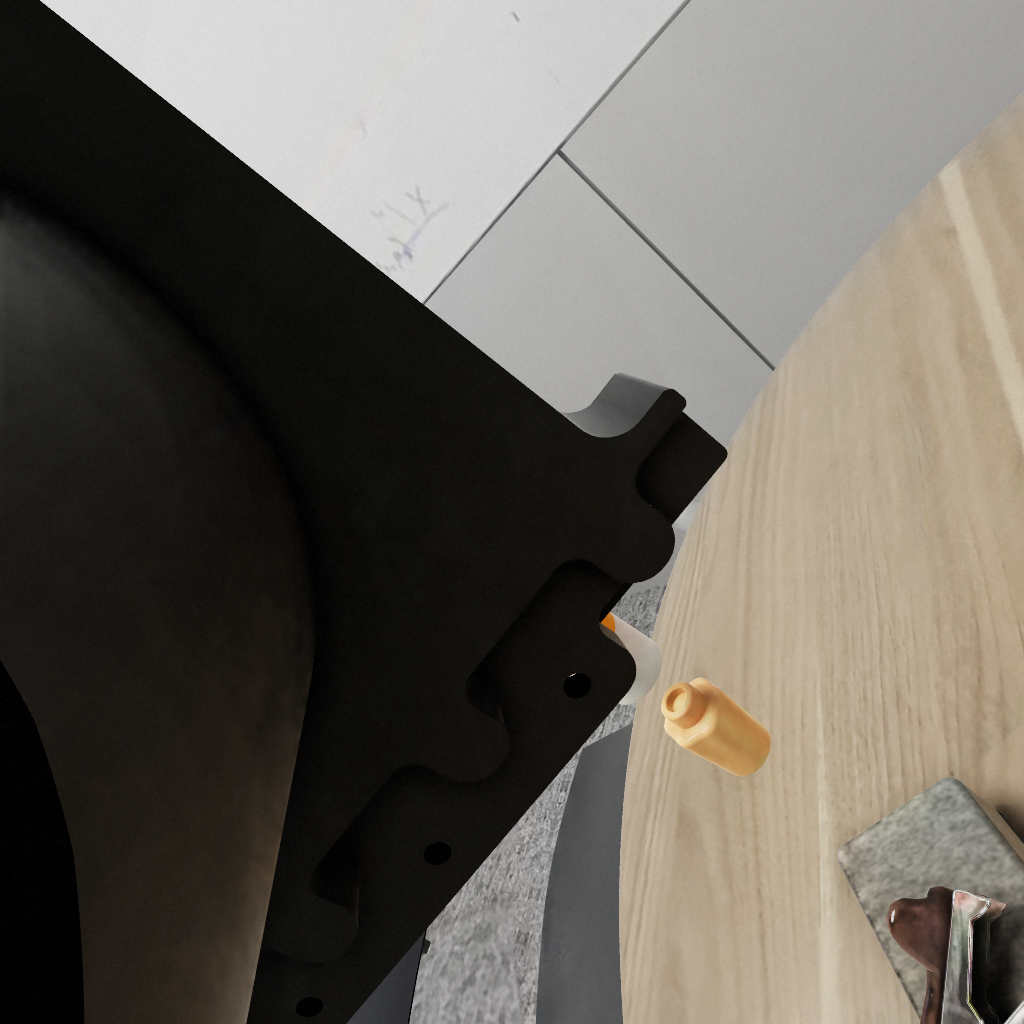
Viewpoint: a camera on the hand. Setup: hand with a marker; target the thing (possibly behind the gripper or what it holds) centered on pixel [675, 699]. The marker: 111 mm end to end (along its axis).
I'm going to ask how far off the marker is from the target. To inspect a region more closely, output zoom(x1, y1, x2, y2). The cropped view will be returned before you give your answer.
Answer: zoom(610, 620, 760, 770)
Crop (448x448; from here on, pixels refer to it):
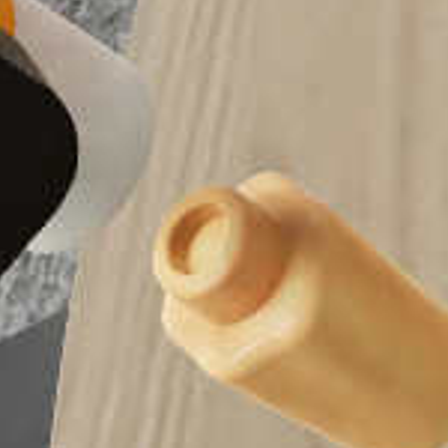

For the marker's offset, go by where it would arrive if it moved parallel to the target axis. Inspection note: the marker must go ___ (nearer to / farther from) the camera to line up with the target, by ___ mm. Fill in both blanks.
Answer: Farther from, 4.1 mm

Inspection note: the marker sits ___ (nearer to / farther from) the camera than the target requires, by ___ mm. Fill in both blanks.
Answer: Nearer to, 4.1 mm

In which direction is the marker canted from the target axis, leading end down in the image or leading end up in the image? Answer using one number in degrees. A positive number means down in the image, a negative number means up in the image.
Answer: -2

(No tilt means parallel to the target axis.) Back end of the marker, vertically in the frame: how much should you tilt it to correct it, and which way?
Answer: 2°, up

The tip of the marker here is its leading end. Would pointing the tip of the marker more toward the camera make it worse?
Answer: No

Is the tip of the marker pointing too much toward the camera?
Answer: No

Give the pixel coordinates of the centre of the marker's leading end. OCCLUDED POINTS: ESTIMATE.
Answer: (75, 153)

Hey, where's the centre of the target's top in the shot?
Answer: (196, 237)

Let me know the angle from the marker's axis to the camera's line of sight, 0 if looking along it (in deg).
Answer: 51 degrees

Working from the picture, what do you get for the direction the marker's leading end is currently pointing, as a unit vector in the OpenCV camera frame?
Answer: [0.75, 0.52, 0.40]

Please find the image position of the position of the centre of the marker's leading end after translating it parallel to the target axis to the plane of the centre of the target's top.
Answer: (222, 256)
